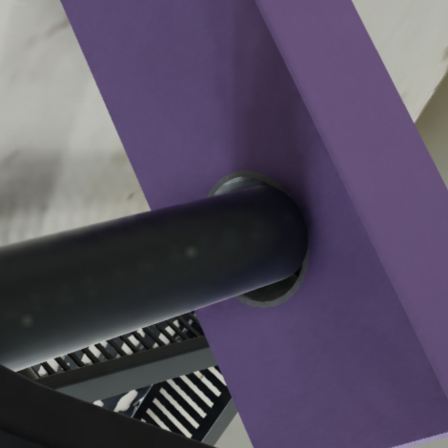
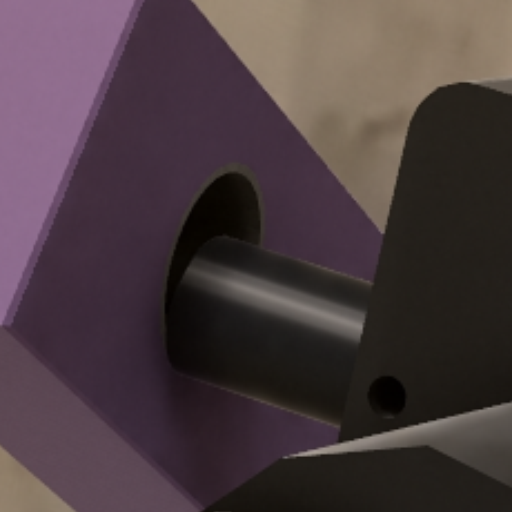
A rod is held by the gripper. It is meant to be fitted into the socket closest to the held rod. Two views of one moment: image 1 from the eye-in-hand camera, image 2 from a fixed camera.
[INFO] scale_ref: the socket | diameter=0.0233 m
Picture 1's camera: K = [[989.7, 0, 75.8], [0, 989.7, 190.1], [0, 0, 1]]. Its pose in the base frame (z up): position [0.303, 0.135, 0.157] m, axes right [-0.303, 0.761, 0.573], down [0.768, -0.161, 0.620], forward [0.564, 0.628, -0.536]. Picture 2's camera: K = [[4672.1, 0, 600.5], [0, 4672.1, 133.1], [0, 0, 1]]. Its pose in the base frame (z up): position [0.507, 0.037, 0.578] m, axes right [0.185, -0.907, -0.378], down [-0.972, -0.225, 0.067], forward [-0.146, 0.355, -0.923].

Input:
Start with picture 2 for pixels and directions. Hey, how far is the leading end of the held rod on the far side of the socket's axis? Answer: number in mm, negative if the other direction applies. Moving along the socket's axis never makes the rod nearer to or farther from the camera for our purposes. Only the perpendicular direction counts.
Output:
-1.7
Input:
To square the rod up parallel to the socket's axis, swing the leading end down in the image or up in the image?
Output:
down
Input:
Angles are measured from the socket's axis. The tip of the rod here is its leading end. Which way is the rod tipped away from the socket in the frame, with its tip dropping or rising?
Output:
rising
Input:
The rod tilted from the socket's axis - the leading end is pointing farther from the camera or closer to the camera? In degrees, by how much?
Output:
farther, 1°
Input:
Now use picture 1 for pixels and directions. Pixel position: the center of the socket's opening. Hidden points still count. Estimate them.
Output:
[251, 239]
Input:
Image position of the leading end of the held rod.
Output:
[268, 233]
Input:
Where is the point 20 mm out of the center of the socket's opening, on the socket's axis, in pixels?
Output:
[175, 262]
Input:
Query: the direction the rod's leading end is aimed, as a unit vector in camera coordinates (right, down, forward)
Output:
[0.73, -0.14, 0.67]
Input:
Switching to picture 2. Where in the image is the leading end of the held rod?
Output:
[203, 305]
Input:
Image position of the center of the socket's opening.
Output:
[213, 267]
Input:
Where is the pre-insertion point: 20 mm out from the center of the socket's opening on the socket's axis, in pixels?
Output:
[362, 307]
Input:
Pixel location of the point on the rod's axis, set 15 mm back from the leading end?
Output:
[312, 341]
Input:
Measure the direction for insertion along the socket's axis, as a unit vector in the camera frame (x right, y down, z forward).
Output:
[-0.91, -0.23, 0.36]
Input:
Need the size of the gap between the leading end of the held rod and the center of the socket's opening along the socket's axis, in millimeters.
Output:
0.8 mm
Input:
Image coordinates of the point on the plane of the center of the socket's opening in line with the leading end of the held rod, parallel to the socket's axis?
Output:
[197, 303]
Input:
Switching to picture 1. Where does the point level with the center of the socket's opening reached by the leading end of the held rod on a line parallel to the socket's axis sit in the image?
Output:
[270, 232]
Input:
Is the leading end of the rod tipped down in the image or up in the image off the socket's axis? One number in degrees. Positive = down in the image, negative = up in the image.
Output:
0
